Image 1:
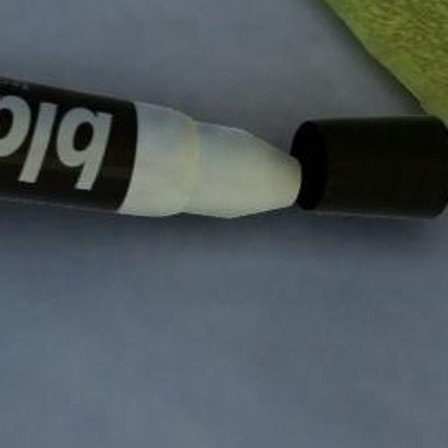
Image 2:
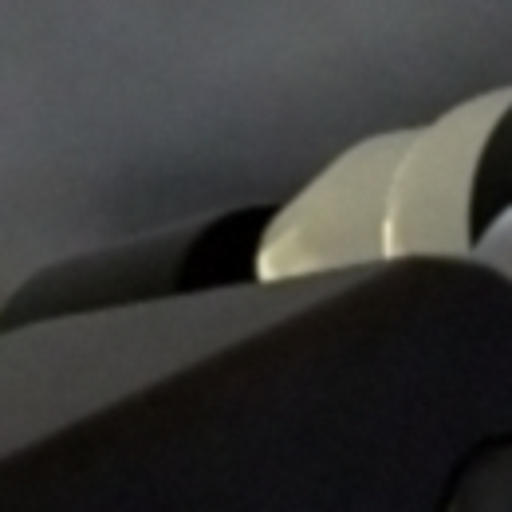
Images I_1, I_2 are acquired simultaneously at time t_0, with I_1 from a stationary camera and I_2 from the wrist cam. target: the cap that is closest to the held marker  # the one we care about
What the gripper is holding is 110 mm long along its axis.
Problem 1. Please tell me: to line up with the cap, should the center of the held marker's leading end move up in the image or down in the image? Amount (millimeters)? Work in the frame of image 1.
up, 2.8 mm
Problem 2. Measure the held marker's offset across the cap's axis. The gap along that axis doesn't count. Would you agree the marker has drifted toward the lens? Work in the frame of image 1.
No
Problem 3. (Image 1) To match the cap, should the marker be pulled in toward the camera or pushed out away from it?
Pulled in
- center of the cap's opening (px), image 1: [308, 165]
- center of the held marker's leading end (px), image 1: [290, 182]
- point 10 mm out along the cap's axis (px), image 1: [252, 164]
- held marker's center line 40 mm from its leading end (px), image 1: [46, 144]
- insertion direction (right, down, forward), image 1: [0.93, 0.01, 0.37]
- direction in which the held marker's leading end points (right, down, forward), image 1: [0.92, 0.14, 0.37]
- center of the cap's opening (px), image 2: [275, 322]
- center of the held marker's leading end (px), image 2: [313, 266]
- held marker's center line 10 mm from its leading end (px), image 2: [404, 254]
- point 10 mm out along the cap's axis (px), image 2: [361, 290]
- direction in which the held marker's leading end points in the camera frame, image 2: [-0.61, 0.23, 0.76]
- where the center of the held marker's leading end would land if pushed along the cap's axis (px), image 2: [293, 273]
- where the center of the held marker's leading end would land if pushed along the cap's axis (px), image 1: [303, 182]
